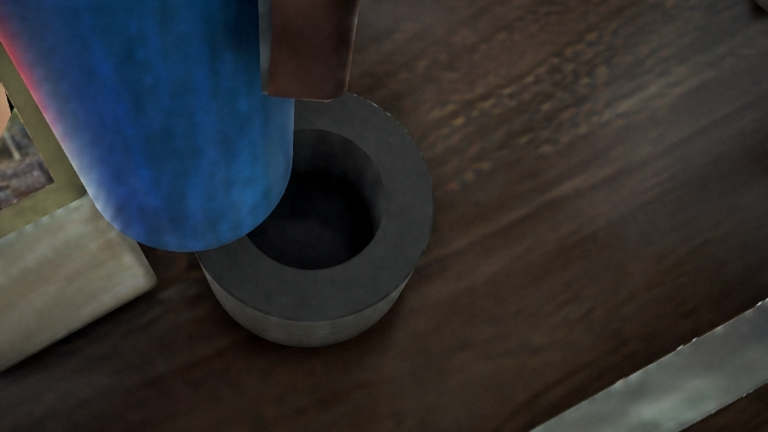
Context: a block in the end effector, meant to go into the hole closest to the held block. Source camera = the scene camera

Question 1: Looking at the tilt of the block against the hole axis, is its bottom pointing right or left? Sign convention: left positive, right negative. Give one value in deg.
1.4

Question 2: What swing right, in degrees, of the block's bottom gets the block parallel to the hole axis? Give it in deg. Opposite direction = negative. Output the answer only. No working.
1.4

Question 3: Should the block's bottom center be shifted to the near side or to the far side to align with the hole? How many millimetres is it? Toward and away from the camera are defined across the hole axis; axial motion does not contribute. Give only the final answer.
6.6 mm to the far side

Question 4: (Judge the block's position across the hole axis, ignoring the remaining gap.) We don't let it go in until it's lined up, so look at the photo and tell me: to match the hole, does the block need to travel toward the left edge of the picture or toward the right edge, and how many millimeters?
Toward the right edge, 19.0 mm

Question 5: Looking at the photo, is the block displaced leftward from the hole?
Yes

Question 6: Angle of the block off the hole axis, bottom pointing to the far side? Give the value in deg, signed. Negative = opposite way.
-3.5

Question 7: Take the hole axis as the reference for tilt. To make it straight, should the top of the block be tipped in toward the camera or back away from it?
It should be tipped 3.5 degrees in toward the camera.

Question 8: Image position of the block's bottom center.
[190, 157]

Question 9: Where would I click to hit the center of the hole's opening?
[311, 197]

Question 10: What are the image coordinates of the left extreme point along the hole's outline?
[235, 205]

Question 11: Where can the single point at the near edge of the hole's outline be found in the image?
[321, 269]

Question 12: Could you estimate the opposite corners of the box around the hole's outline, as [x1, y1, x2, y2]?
[236, 129, 385, 269]

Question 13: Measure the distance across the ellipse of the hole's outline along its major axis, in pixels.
150

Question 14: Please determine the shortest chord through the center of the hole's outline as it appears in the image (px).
140

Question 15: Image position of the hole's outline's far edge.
[301, 129]

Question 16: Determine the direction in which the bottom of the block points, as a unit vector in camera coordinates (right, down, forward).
[-0.12, 0.37, 0.92]

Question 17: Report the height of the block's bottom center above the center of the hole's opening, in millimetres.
41.6

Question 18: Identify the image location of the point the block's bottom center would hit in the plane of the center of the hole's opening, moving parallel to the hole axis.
[218, 239]
